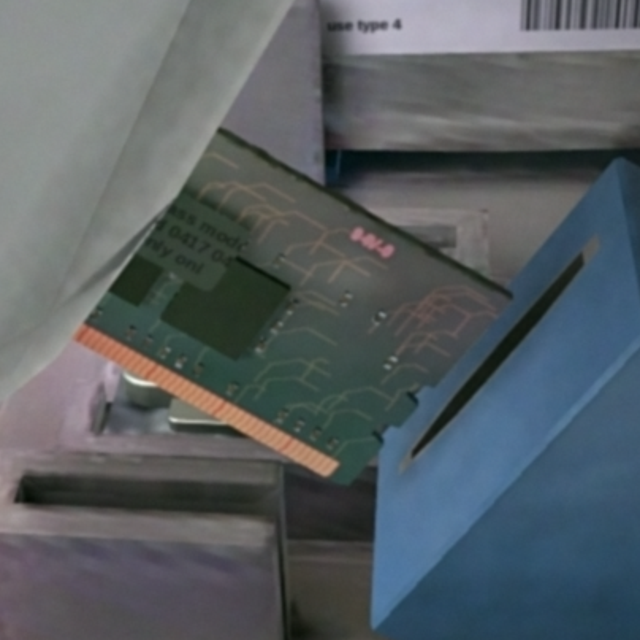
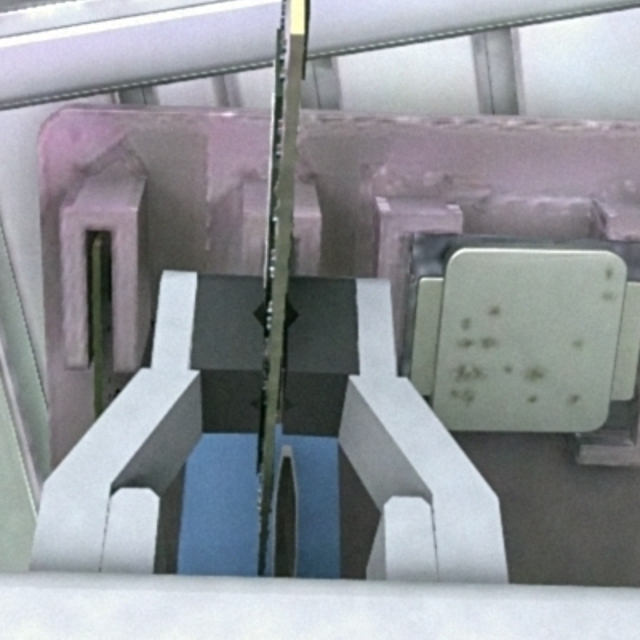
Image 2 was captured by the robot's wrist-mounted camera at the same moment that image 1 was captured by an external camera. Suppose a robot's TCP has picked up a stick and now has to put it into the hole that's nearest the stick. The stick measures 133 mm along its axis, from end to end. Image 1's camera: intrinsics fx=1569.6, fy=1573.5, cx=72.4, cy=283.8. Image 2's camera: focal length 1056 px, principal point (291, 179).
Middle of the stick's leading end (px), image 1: (425, 395)
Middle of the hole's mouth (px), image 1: (492, 362)
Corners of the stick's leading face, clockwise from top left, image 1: (513, 292), (513, 299), (346, 488), (347, 481)
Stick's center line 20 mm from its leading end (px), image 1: (262, 305)
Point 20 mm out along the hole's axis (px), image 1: (329, 276)
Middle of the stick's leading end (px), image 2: (263, 496)
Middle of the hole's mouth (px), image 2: (285, 531)
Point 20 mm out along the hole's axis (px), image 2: (288, 486)
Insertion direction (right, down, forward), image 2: [-0.04, 0.66, 0.75]
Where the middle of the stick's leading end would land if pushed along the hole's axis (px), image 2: (262, 507)
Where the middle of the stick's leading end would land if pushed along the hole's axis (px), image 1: (467, 417)
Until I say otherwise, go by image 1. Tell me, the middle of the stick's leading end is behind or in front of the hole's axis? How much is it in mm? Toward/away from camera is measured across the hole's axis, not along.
1 mm in front
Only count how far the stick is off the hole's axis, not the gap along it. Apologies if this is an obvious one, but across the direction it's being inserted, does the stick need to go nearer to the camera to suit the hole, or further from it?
further
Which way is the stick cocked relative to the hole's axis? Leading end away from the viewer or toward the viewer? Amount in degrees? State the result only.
0°
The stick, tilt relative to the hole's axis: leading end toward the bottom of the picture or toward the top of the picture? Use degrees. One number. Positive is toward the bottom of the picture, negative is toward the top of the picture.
+1
